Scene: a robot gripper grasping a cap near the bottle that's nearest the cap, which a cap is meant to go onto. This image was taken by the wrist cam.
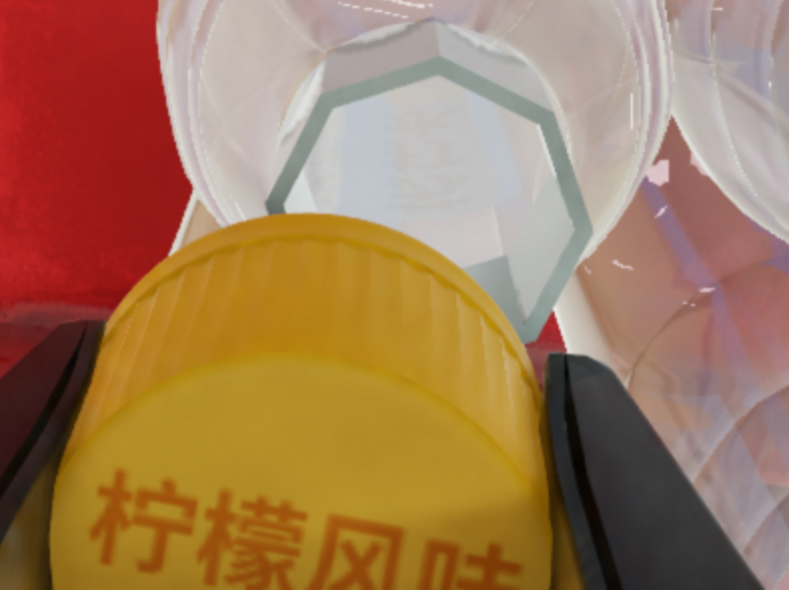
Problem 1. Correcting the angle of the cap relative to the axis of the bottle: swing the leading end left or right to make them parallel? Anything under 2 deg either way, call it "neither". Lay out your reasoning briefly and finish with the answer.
Leading end at (310,437)
10 mm back along its center line: (302,523)
If it were straight, that would be at (302,518)
The difference has a component of 0.2 px right
At about 16.57 px/mm, that's 0.2 / 16.57 = 0.0 mm
Its tail end leans asin(0.0 / 10) = 0° that way
Answer: neither
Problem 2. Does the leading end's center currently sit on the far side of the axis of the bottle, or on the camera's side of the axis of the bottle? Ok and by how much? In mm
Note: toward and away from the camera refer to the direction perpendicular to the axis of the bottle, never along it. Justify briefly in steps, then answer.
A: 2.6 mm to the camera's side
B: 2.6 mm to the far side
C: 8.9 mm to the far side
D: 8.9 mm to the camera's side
Leading end at (310,437), bottle at (429,218)
Gap along the axis ≈ 18.4 mm
Pushed straight on, it lands at (322,324)
Its miss has a component of 109.8 px away from the camera
Scale that way ≈ 12.29 px/mm
Offset = 109.8 / 12.29 = 8.9 mm
Answer: C
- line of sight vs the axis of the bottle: 19 deg
